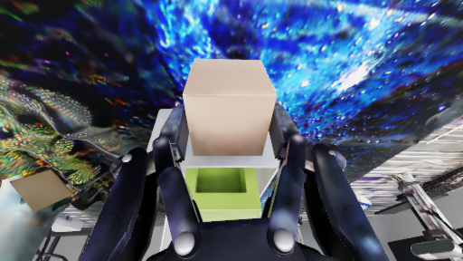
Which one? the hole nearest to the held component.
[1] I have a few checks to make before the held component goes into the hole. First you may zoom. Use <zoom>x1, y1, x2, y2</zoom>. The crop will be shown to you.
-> <zoom>110, 41, 330, 261</zoom>
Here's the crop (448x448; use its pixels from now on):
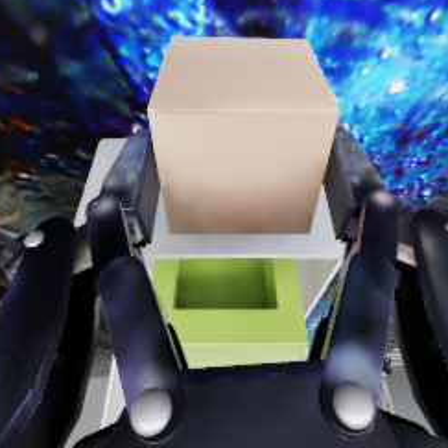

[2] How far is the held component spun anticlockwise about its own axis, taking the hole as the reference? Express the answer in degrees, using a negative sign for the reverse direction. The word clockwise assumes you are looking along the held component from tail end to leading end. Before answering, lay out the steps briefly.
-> Across its leading end, its midline runs from (176, 185) to (299, 186)
Matched to the hole, that would run from (176, 186) to (299, 185)
So it's rolled about 1° clockwise
So: -1

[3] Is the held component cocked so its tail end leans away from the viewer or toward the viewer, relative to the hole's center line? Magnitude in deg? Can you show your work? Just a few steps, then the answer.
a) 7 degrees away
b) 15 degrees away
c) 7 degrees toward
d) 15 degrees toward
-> If it were straight, the held component would be seen about 40° from end-on
It's seen about 47° from end-on
Its tail end leans 47 - 40 = 7° away from the viewer, so its leading end points toward the viewer
So: a

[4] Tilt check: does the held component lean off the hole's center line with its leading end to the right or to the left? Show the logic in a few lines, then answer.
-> Leading end at (238, 186)
50 mm back along its center line: (241, 89)
If it were straight, that would be at (254, 99)
The difference has a component of 14.8 px to the left
At about 2.68 px/mm, that's 14.8 / 2.68 = 5.5 mm
Its tail end leans asin(5.5 / 50) = 6° that way, so its leading end points to the right
So: right

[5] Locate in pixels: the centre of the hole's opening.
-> (225, 260)

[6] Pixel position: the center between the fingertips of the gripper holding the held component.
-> (240, 128)

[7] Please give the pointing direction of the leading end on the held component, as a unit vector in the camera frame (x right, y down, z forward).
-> [-0.04, 0.74, 0.67]

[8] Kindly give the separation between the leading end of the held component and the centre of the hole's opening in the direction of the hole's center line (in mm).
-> 72.6 mm

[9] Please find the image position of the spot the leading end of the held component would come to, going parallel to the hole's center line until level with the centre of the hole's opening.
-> (225, 259)
